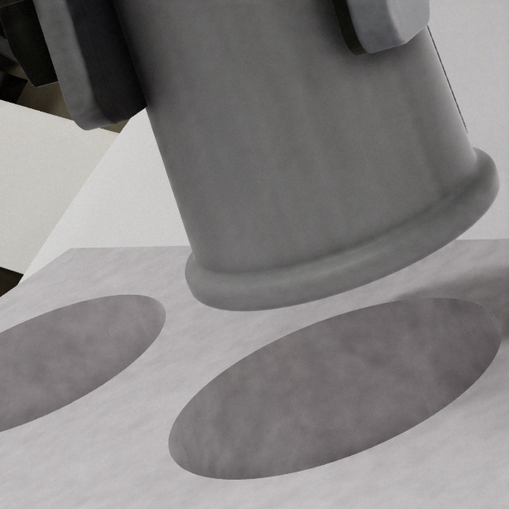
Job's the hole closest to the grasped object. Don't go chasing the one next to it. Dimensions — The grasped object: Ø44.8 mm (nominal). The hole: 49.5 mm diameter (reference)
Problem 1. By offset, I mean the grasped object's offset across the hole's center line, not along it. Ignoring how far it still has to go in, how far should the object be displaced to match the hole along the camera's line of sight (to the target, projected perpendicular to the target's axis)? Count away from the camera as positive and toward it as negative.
-4.2 mm
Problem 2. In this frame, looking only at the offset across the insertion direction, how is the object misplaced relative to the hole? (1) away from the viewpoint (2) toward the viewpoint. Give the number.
1
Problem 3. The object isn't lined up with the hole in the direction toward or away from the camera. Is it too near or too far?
Too far
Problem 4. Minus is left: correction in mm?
-9.0 mm
